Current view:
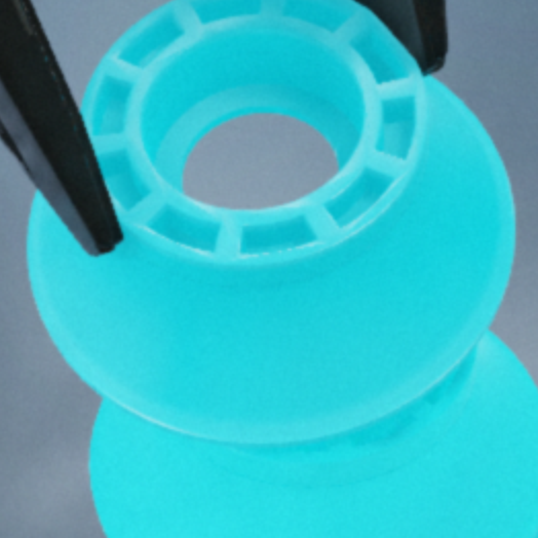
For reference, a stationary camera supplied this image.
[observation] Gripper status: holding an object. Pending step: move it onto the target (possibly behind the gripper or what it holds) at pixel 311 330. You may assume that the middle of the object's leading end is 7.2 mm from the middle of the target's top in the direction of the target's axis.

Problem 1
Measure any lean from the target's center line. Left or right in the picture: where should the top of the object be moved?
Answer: Right

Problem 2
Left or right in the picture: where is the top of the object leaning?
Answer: Left

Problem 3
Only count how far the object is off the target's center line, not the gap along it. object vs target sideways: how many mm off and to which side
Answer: 5 mm, left

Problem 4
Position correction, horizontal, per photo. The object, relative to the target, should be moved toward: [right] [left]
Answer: Right

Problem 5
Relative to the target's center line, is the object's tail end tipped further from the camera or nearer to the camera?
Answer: nearer

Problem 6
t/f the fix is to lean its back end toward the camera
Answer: false

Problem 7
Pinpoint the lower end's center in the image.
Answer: x=268, y=230

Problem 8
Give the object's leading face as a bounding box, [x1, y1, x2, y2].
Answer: [28, 38, 513, 447]

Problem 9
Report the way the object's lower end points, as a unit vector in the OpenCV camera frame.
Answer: [0.14, 0.54, 0.83]

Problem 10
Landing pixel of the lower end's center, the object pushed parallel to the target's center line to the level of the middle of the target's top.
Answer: x=270, y=267

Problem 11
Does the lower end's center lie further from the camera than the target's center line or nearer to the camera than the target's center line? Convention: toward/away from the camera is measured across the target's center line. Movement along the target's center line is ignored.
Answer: further

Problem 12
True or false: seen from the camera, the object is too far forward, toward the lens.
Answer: False
